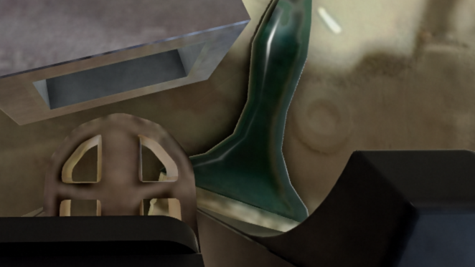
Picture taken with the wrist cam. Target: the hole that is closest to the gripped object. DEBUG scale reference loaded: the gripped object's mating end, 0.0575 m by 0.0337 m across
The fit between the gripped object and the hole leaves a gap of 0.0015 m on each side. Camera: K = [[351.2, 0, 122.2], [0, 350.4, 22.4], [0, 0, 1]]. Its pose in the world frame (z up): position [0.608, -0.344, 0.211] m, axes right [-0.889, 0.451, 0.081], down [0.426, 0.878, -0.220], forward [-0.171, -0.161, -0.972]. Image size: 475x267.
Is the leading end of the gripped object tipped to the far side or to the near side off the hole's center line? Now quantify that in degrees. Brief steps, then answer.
If it were straight, the gripped object would be seen about 78° from end-on
It's seen about 81° from end-on
Its rear end leans 81 - 78 = 3° to the far side, so its leading end points to the near side
So: 3 deg to the near side
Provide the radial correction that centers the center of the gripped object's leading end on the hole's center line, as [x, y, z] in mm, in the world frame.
[-4.4, -8.3, 33.4]
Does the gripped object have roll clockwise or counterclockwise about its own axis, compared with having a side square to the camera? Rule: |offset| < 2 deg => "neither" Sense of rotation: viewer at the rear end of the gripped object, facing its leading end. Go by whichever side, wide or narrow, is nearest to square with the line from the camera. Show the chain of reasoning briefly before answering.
Across its leading end, its midline runs from (98, 119) to (139, 119)
Square to the camera, that would run from (98, 119) to (139, 119)
So it's rolled about 0°
So: neither
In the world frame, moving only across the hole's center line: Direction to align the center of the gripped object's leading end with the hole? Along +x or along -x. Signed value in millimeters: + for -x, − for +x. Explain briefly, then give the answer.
Move right ≈ 5.0 mm, along [-0.97, 0.21, 0.07]
Move to the far side ≈ -34.3 mm, along [-0.01, 0.27, -0.96]
x: 5.0 × -0.97 + -34.3 × -0.01 = -4.5 mm
So: 4.5
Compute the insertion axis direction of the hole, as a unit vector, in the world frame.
[-0.22, -0.94, -0.26]
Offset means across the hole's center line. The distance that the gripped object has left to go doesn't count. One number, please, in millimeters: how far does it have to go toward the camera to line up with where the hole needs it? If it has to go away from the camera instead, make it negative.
+34.3 mm
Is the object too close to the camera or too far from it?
Too far
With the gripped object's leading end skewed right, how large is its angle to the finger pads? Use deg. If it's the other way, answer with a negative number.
0
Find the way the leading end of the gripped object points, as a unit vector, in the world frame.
[-0.45, -0.87, -0.19]
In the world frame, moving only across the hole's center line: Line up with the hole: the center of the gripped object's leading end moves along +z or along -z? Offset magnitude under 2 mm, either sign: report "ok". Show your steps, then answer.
Move right ≈ 5.0 mm, along [-0.97, 0.21, 0.07]
Move to the far side ≈ -34.3 mm, along [-0.01, 0.27, -0.96]
z: 5.0 × 0.07 + -34.3 × -0.96 = 33.3 mm
So: +z
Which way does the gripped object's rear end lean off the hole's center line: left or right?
left
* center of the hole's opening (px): (121, 79)
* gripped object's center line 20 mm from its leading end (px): (119, 166)
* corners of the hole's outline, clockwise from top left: (32, 82), (206, 42), (187, 76), (50, 109)
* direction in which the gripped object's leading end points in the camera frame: [-0.01, -0.91, 0.41]
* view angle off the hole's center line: 72 deg
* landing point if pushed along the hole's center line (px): (115, 103)
